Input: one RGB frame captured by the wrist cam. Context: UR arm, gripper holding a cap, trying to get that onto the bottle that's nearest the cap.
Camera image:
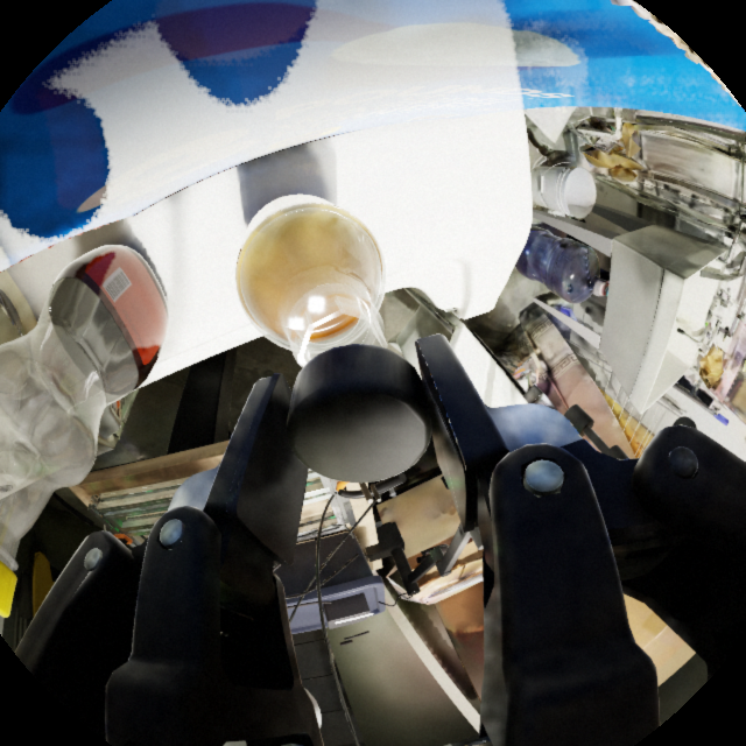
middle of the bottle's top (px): x=343, y=351
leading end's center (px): x=358, y=400
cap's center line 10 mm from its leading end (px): x=359, y=432
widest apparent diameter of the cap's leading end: 131 px
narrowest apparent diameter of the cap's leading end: 101 px
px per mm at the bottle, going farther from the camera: 3.2
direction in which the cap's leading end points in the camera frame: [-0.04, -0.58, 0.81]
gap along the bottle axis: 17.1 mm
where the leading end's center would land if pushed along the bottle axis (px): x=341, y=361
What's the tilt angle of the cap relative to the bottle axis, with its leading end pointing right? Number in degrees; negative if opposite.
14
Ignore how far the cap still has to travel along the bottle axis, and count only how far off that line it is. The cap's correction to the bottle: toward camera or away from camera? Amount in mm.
Toward camera, 2.5 mm.
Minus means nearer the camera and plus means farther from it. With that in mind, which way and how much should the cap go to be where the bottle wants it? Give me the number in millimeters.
-2.5 mm
